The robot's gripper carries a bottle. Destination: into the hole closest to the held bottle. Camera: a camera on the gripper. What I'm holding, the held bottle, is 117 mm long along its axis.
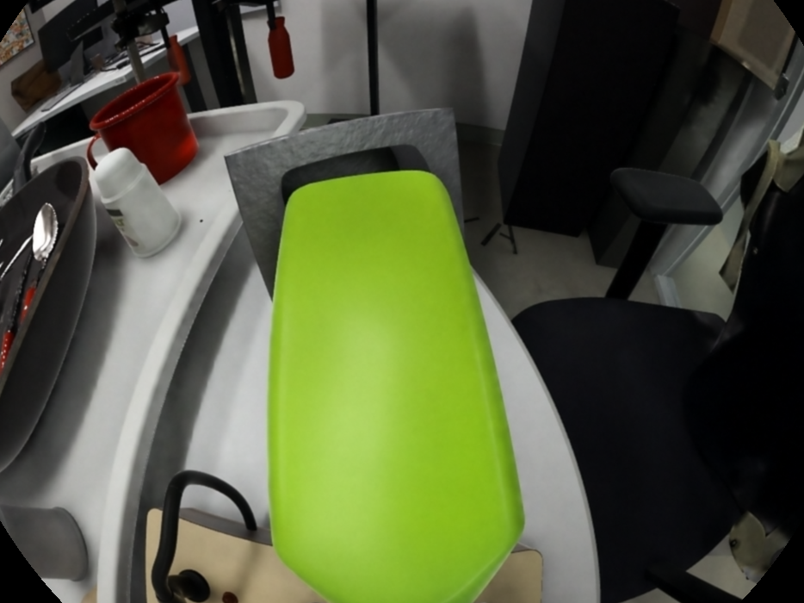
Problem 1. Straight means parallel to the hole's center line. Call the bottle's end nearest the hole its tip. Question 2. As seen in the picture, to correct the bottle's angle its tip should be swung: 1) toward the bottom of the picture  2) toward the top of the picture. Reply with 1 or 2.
1
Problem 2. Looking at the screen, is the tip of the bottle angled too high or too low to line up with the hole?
Too high
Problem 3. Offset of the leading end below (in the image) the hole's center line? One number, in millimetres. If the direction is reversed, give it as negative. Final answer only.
0.4
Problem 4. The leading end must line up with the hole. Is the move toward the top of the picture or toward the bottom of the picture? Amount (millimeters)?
0.4 mm up
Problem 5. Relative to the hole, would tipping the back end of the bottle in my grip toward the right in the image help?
Yes
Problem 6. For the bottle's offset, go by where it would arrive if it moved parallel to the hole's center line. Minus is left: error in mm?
0.6 mm
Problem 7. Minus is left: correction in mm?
-0.6 mm
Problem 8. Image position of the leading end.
(368, 215)
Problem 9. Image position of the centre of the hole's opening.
(359, 206)
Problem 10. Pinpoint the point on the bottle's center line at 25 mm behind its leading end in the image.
(374, 293)
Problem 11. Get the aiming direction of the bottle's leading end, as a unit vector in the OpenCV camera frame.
[-0.11, -0.83, 0.55]
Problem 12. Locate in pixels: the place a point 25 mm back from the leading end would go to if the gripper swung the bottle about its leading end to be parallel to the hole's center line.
(395, 248)
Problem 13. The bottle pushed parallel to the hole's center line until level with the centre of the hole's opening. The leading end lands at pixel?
(361, 207)
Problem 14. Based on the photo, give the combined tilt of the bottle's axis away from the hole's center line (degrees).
30
